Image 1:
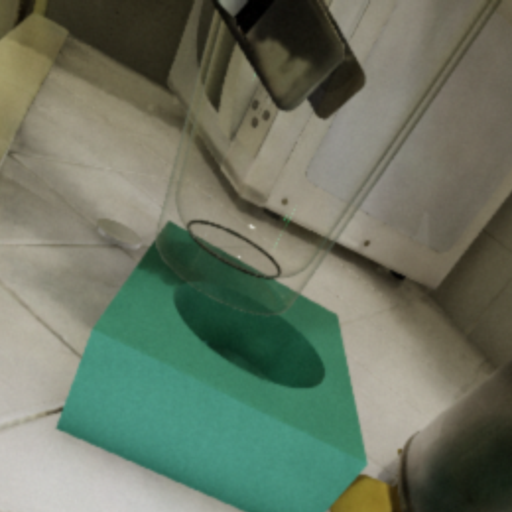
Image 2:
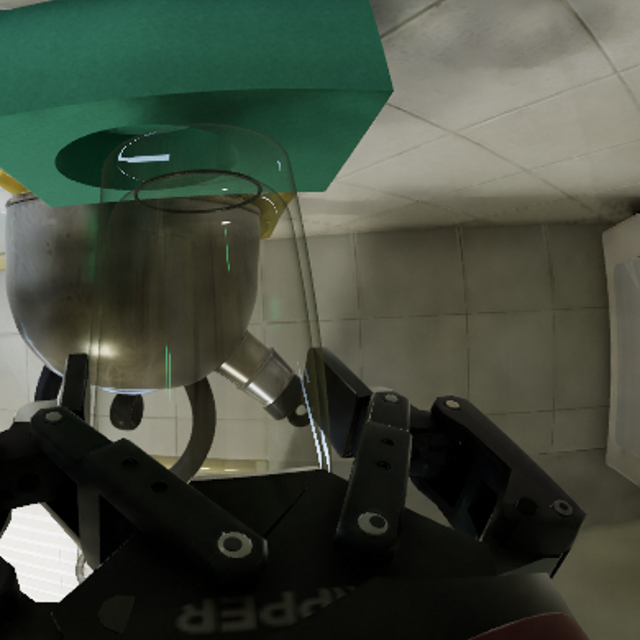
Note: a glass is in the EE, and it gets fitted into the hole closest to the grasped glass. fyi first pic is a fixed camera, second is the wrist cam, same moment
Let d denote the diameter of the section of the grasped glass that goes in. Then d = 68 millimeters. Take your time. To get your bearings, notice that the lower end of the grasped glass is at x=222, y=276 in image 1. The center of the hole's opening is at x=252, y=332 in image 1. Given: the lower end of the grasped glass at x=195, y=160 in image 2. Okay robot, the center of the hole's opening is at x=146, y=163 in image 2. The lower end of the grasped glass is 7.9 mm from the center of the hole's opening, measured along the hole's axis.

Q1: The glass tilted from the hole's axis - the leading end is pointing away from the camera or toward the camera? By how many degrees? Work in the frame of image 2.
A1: Away, 2 degrees

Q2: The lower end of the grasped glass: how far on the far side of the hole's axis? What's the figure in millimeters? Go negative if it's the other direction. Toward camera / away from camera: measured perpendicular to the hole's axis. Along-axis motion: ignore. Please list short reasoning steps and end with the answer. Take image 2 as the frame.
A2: Image 2: leading end at x=195, y=160, hole at x=146, y=163
Image 1: leading end at x=222, y=276, hole at x=252, y=332
Let g be the gap along the axis, d the offset away from image 2's camera, and s the offset to the right in image 2
s ≈ 17.7 mm
In image 2 it looks -0.6 mm out along the axis: 0.93 g + 0.35 d - 0.02 s = -0.6
In image 1 it looks -23.0 mm across the axis (right is positive): 1.0 d - 0.09 s = -23.0
Solving: g = 7.8 mm, d = -21.4 mm
=> -21.4
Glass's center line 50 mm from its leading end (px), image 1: x=279, y=154
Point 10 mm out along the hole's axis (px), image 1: x=264, y=311
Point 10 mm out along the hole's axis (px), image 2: x=147, y=187
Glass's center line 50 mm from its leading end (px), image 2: x=203, y=305
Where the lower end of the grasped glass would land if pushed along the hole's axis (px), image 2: x=193, y=139
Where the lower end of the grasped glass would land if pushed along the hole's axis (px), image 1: x=214, y=292
